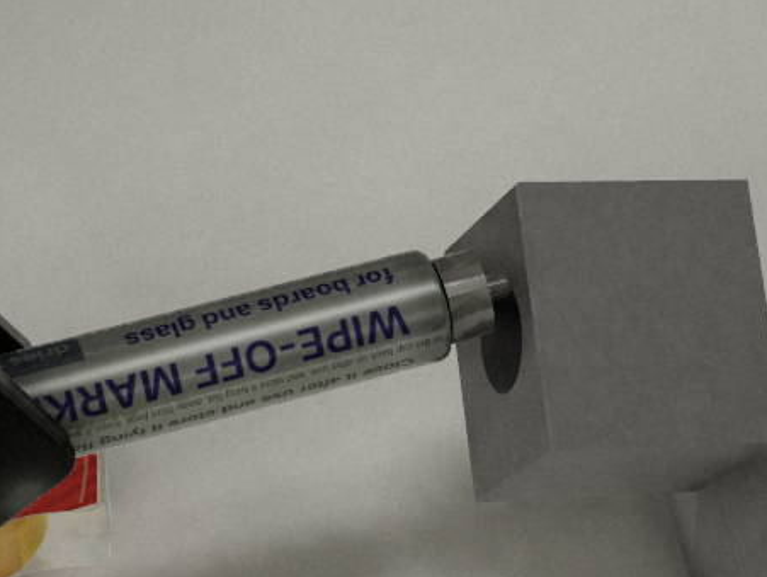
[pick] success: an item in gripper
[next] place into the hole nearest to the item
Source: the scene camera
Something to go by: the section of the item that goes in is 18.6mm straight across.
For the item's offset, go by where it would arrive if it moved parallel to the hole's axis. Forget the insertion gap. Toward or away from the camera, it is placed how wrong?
Too much toward the camera
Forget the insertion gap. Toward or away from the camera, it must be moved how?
Away from the camera
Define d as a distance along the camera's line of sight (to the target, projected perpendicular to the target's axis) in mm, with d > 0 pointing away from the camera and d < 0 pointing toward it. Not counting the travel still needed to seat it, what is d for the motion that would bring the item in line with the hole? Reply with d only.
9.5
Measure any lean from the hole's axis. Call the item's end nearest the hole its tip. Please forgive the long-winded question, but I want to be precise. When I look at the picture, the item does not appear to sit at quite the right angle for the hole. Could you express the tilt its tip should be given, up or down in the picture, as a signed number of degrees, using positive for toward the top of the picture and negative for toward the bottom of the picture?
-13°
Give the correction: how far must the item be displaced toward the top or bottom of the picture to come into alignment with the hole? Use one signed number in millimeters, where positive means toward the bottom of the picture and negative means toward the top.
+8.8 mm
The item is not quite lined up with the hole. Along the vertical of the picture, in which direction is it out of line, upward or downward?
Upward
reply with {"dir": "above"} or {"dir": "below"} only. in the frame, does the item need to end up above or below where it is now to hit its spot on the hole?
{"dir": "below"}
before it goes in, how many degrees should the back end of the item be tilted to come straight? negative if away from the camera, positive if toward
+5°
